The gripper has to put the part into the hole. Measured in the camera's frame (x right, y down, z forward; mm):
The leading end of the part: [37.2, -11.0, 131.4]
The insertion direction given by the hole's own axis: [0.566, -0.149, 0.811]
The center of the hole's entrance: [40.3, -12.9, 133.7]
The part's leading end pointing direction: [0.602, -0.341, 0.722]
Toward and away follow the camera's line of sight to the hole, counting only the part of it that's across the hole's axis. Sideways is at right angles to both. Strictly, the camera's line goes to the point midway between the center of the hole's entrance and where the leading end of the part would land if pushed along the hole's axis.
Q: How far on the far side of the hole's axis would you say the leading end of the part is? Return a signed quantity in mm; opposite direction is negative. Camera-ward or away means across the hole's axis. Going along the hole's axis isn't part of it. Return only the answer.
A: 1

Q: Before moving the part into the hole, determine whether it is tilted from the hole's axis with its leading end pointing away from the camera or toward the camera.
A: Toward

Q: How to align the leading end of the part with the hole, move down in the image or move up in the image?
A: Up

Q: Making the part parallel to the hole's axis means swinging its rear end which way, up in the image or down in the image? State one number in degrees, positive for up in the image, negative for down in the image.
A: 10
